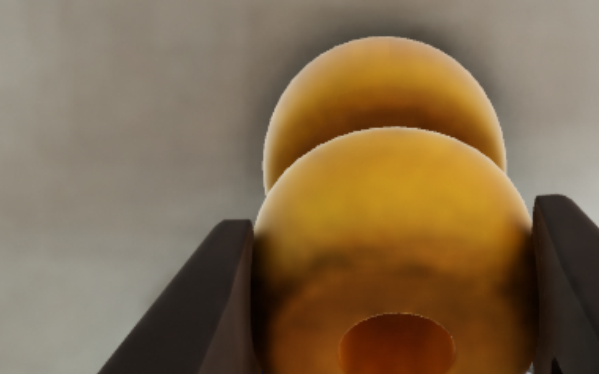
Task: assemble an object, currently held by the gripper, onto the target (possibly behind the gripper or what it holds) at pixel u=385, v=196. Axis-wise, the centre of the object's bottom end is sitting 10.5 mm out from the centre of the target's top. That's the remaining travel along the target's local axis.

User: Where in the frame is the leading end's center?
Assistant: (392, 217)

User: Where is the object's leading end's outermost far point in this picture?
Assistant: (395, 306)

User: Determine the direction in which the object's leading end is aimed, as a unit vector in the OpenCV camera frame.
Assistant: [-0.01, -0.59, 0.81]

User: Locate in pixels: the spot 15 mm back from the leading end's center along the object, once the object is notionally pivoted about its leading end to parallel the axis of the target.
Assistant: (395, 294)

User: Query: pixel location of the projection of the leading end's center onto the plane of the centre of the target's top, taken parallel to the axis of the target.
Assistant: (390, 173)

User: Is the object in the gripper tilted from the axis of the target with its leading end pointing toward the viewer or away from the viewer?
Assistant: toward

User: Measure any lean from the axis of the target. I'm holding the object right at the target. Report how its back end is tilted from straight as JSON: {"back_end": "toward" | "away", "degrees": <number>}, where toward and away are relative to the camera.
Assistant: {"back_end": "away", "degrees": 14.2}

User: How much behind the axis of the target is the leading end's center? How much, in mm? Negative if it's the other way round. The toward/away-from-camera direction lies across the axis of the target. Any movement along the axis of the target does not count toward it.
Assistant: -3

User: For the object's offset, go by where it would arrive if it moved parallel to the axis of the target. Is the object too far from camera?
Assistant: No
